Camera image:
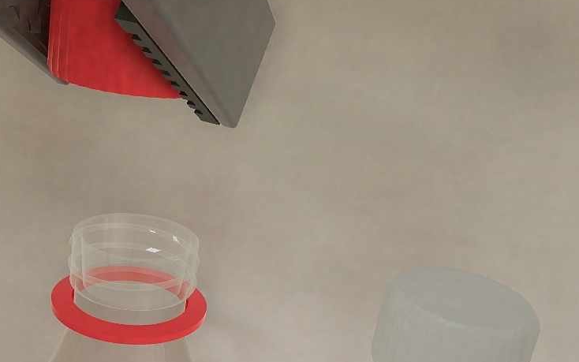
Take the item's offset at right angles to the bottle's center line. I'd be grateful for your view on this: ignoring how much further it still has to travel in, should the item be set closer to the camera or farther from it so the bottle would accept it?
closer
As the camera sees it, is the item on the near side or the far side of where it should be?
the far side
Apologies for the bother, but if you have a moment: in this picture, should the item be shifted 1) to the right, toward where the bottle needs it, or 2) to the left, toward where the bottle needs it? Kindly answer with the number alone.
1
